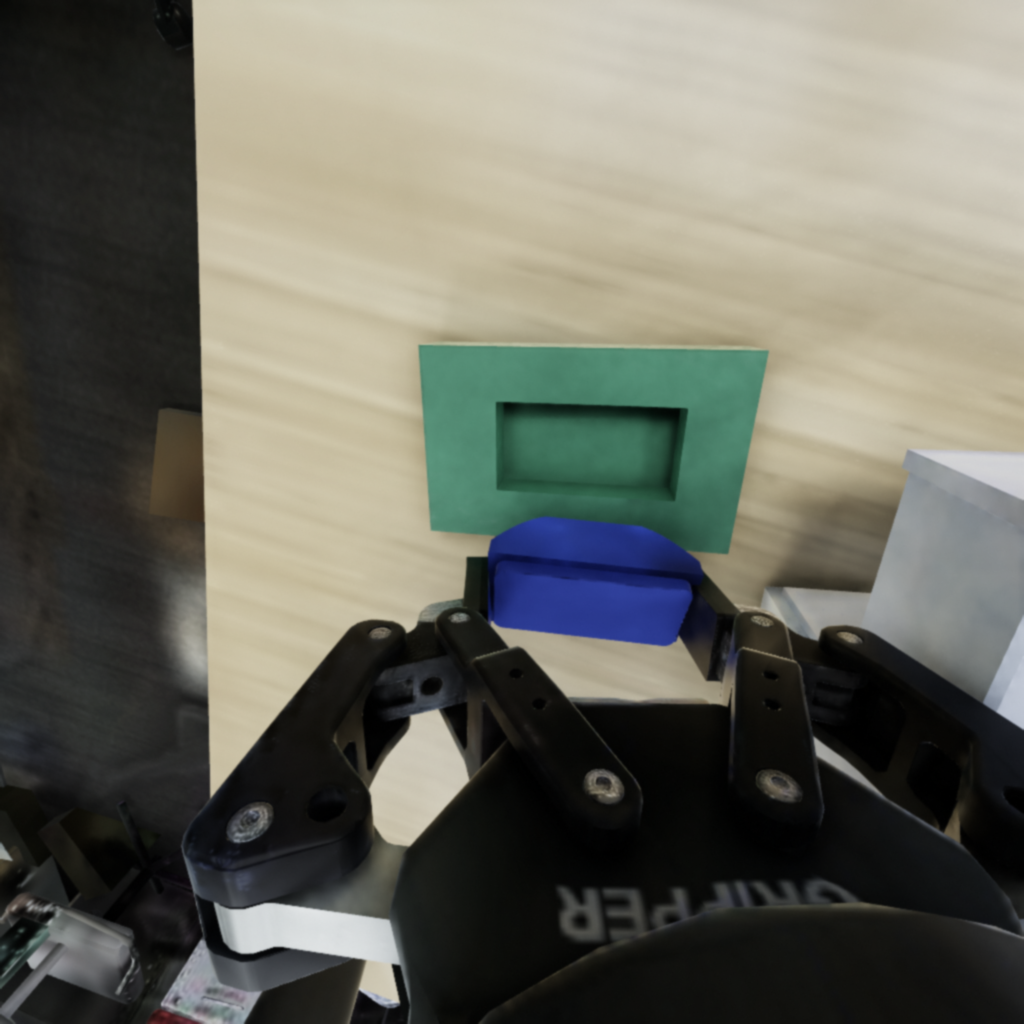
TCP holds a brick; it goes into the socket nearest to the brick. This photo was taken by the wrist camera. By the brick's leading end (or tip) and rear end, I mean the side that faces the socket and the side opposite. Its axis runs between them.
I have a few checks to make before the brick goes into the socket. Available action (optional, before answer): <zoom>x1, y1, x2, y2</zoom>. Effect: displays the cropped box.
<zoom>440, 280, 800, 640</zoom>
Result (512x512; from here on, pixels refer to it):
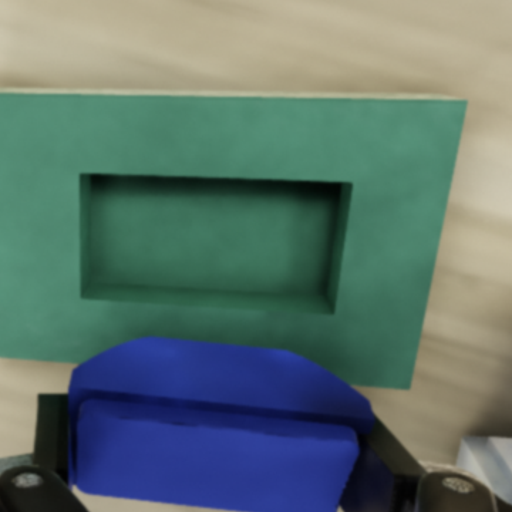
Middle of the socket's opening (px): [207, 244]
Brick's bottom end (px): [207, 393]
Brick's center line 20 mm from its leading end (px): [209, 455]
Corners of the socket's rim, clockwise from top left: [79, 172], [353, 182], [334, 315], [80, 298]
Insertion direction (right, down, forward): [0.17, -0.38, 0.91]
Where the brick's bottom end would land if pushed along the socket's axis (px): [209, 367]

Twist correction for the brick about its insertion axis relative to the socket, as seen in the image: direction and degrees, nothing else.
counterclockwise 5°

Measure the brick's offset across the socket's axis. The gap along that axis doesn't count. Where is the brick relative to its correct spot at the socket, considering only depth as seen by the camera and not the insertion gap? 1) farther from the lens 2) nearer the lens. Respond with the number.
1

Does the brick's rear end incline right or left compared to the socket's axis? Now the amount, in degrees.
Right, 4 degrees

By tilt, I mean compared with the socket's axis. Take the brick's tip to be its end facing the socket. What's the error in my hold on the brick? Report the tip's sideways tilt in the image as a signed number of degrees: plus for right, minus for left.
-4°

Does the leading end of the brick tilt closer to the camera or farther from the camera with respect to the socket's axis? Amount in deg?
Closer, 16 degrees

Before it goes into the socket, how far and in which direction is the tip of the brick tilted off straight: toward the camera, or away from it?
16° toward the camera

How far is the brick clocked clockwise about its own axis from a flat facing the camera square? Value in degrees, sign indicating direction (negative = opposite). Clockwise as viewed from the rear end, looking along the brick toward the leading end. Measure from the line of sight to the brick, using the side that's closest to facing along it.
9
